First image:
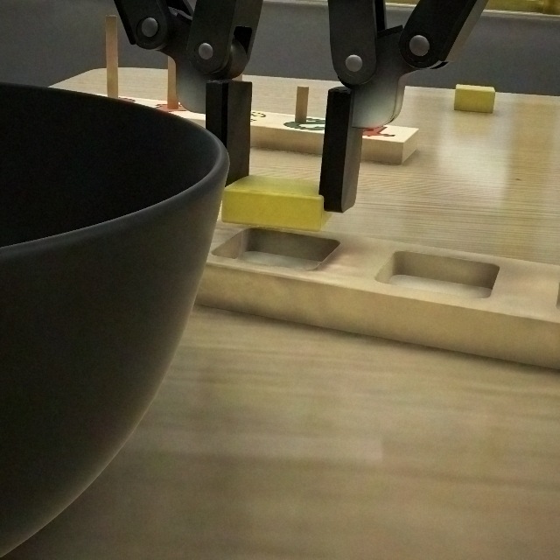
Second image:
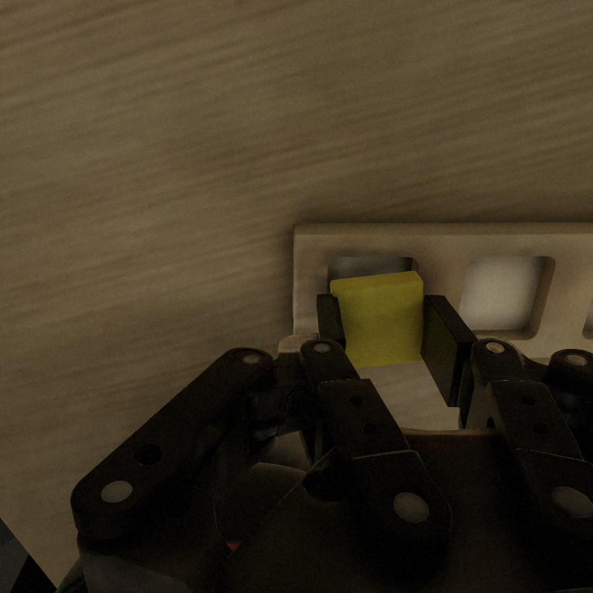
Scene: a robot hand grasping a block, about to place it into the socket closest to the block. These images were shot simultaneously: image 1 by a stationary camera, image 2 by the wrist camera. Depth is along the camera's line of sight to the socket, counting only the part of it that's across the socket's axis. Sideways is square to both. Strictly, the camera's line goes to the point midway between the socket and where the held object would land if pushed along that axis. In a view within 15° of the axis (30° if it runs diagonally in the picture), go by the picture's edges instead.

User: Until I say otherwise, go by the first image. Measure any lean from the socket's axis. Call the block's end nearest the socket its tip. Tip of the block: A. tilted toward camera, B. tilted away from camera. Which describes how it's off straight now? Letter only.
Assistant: A
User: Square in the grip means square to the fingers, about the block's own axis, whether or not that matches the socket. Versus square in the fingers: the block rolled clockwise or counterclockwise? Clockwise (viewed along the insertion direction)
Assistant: counterclockwise
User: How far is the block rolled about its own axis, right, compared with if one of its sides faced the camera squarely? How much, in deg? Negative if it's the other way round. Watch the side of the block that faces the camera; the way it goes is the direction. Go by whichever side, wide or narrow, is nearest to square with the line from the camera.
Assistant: -10
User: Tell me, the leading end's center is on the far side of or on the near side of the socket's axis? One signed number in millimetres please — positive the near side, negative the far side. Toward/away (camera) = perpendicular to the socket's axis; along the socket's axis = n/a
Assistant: 0.3
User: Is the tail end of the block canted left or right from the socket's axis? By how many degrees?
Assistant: 0°
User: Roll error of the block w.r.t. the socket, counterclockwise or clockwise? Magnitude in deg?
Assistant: counterclockwise, 7°
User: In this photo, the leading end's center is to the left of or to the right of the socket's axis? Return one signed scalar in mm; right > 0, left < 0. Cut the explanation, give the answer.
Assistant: 0.0
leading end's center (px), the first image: (279, 218)
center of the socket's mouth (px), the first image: (277, 247)
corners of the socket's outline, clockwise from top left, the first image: (206, 254), (248, 226), (343, 240), (311, 271)
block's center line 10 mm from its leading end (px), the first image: (281, 187)
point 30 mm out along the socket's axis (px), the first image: (283, 153)
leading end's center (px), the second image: (375, 314)
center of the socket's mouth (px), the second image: (370, 301)
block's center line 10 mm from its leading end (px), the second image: (379, 326)
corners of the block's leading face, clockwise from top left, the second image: (329, 279), (416, 269), (417, 347), (336, 356)
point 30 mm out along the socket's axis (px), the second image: (386, 344)
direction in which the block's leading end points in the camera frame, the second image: [-0.02, -0.39, 0.92]
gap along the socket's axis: 9.4 mm
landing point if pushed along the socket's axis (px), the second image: (370, 302)
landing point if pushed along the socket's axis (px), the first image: (277, 247)
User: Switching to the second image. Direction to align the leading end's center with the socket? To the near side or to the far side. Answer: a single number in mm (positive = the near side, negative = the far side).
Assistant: 0.3
